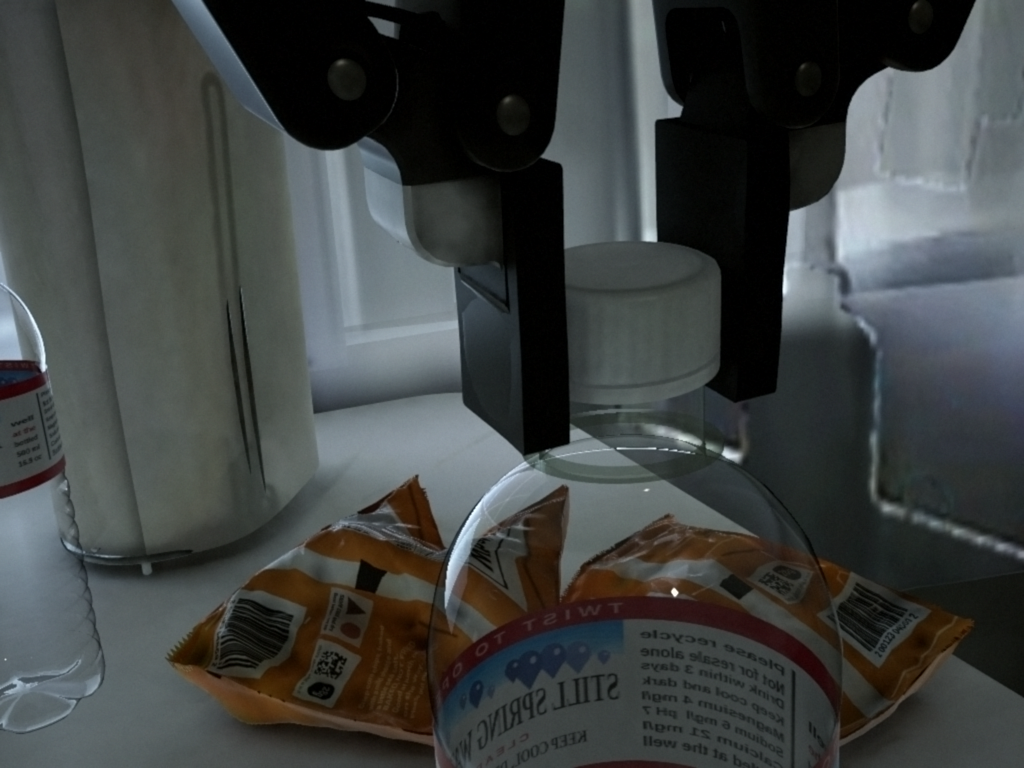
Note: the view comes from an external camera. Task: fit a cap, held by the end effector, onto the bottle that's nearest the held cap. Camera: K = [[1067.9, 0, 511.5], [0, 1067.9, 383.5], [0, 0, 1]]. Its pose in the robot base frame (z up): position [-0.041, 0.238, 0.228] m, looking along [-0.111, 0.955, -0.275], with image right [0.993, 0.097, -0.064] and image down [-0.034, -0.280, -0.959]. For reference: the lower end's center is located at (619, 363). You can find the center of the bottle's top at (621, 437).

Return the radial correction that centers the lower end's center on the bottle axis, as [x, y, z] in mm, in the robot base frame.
[-0.1, 0.5, 0.0]
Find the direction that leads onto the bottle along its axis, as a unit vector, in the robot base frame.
[0.00, 0.00, -1.00]
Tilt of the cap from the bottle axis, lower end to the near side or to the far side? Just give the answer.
far side
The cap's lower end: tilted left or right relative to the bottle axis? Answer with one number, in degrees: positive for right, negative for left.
-1
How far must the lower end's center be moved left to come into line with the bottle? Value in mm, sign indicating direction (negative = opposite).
0
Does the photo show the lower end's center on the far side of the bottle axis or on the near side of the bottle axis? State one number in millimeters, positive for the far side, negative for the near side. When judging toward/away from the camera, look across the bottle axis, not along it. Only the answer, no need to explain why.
0
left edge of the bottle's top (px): (520, 440)
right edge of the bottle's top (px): (724, 433)
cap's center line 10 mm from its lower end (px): (618, 297)
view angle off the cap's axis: 68°
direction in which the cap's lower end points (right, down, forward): [0.05, 0.92, 0.40]
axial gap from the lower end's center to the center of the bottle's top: 11 mm
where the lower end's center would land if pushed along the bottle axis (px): (622, 438)
